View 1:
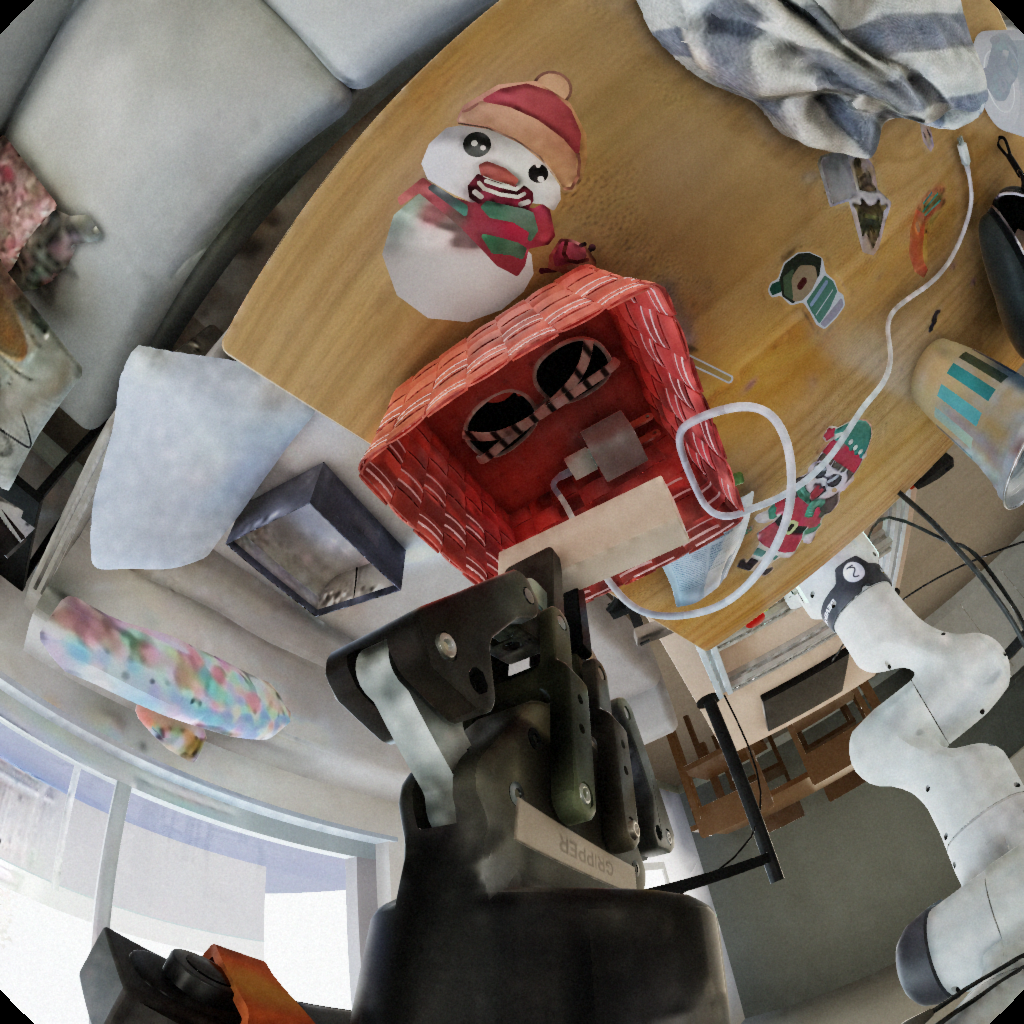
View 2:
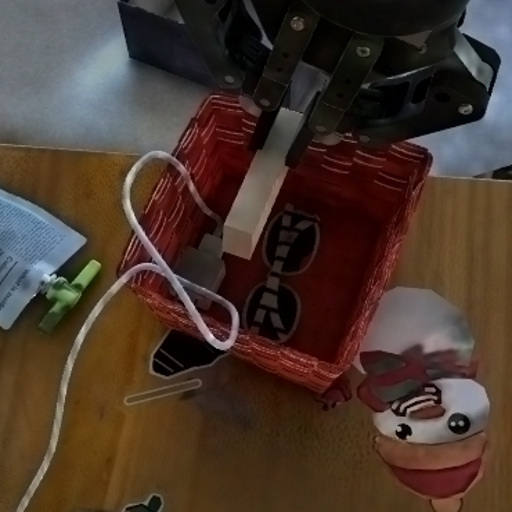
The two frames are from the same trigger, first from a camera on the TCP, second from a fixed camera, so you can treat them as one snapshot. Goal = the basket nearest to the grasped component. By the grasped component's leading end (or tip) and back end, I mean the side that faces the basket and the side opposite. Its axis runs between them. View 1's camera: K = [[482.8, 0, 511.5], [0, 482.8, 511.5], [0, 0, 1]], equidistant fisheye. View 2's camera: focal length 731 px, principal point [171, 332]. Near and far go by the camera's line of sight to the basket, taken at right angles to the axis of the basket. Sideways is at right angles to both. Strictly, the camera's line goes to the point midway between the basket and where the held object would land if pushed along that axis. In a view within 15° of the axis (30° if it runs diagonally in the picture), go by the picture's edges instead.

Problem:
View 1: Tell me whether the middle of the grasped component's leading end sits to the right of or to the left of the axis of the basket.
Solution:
Left
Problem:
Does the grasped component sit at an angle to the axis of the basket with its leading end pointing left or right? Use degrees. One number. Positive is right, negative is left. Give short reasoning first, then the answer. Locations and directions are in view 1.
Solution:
Leading end at [584, 526]
20 mm back along its center line: [590, 562]
If it were straight, that would be at [597, 560]
The difference has a component of 7.0 px left
At about 2.64 px/mm, that's 7.0 / 2.64 = 2.7 mm
Its back end leans asin(2.7 / 20) = 8° that way, so its leading end points right
Answer: 8
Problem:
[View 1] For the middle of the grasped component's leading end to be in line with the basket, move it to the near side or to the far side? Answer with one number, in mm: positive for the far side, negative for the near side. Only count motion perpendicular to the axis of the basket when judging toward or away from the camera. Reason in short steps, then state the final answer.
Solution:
View 1: leading end at [584, 526], basket at [575, 485]
View 2: leading end at [261, 196], basket at [273, 221]
Let g be the gap along the axis, d the offset away from view 1's camera, and s the offset to the right in view 1
s ≈ -2.7 mm
In view 1 it looks 16.9 mm out along the axis: 0.63 g + 0.78 d + 0.01 s = 16.9
In view 2 it looks -6.1 mm across the axis (right is positive): -0.86 d - 0.51 s = -6.1
Solving: g = 16.1 mm, d = 8.7 mm
Answer: -8.7
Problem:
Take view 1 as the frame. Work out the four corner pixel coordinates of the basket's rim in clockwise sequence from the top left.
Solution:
[359, 456], [648, 280], [734, 510], [523, 620]
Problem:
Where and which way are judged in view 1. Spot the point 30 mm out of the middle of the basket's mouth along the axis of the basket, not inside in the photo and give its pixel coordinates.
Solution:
[593, 532]
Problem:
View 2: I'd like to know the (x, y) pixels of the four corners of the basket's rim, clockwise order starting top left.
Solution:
[211, 91], [430, 161], [344, 372], [116, 281]
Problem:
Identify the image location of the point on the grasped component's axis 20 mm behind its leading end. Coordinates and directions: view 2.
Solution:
[264, 173]
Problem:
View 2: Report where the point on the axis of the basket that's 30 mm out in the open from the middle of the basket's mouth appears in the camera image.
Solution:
[273, 195]
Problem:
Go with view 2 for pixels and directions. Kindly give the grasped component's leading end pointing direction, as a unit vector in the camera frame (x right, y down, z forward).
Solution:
[0.04, 0.39, 0.92]
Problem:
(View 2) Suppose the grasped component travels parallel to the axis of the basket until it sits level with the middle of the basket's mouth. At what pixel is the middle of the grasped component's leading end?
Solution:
[261, 210]
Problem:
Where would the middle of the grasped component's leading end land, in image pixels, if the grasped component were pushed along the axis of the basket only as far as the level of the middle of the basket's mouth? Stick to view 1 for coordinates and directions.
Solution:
[575, 502]
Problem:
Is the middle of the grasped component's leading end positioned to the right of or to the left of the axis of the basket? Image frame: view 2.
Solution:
Left
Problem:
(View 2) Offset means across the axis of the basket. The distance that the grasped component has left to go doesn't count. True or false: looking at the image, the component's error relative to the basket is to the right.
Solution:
False
